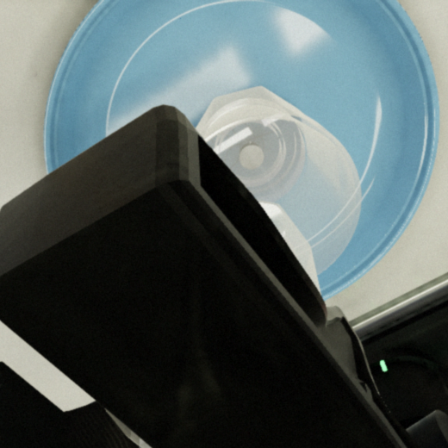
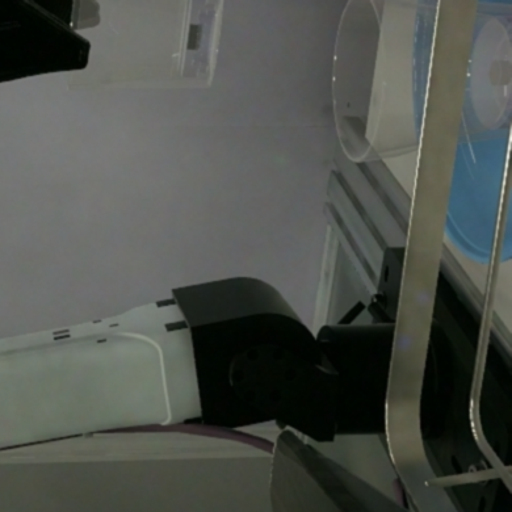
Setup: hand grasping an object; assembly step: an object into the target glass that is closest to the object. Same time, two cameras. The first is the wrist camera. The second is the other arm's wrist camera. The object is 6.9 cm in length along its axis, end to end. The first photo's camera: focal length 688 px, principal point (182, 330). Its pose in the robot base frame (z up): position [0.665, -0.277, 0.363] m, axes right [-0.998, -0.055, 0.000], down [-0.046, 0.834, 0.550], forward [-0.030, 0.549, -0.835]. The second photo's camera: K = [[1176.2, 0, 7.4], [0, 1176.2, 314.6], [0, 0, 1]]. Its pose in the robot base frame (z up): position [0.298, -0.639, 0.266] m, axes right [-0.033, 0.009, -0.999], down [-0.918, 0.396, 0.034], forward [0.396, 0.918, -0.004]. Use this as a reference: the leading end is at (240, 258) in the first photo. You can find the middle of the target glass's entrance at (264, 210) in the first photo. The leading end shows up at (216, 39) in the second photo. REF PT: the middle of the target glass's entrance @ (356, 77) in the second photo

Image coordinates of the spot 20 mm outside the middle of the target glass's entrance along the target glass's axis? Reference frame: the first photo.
(269, 230)
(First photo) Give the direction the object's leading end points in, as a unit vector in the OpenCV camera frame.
[0.17, -0.55, 0.81]
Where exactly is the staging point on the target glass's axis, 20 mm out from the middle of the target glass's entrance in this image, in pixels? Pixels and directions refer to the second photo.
(315, 78)
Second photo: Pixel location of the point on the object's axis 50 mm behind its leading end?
(112, 29)
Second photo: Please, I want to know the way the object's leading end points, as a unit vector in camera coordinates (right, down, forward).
[0.99, 0.12, -0.09]
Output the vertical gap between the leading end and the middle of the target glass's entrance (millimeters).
68 mm
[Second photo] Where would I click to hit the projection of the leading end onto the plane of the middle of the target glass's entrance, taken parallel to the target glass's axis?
(358, 34)
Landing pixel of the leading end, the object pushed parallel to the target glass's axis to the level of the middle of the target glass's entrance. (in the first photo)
(229, 182)
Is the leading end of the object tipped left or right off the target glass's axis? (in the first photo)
right
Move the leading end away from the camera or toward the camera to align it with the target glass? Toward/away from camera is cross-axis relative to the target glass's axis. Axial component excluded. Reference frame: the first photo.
away
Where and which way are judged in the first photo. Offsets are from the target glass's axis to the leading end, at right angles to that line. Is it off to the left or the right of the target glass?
left
